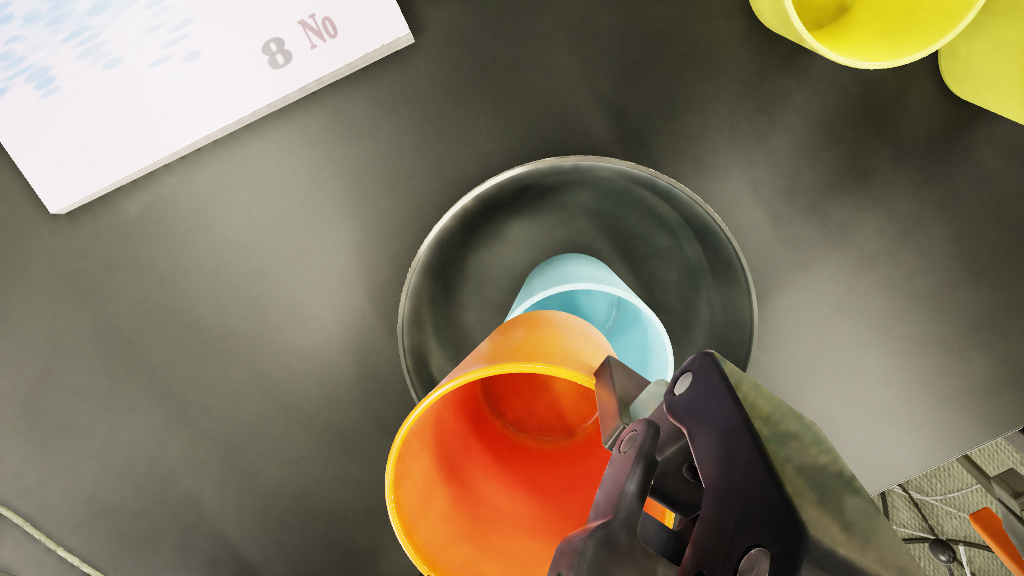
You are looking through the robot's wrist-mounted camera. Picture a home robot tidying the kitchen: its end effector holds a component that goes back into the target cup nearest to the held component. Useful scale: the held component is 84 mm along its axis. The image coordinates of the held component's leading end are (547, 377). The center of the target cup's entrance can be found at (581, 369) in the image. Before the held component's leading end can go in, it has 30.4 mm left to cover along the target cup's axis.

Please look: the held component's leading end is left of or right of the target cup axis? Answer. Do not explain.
Left

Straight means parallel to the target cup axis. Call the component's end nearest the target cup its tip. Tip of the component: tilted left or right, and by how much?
Right by 5°

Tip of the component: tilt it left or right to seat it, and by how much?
Left by 5°

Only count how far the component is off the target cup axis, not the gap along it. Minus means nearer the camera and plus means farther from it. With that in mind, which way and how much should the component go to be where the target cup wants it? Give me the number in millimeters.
+13.3 mm

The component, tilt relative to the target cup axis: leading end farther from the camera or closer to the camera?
Farther

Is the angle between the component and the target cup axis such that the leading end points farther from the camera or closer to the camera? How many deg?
Farther, 4°

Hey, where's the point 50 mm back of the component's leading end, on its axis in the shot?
(536, 440)

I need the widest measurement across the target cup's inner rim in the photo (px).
173 px

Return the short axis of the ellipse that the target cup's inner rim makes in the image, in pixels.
154 px

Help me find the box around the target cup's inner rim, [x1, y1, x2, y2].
[495, 288, 667, 444]

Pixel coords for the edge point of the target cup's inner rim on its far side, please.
(588, 444)

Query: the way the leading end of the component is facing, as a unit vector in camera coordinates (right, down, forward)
[0.11, -0.27, 0.96]

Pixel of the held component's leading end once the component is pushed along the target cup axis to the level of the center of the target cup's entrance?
(545, 344)
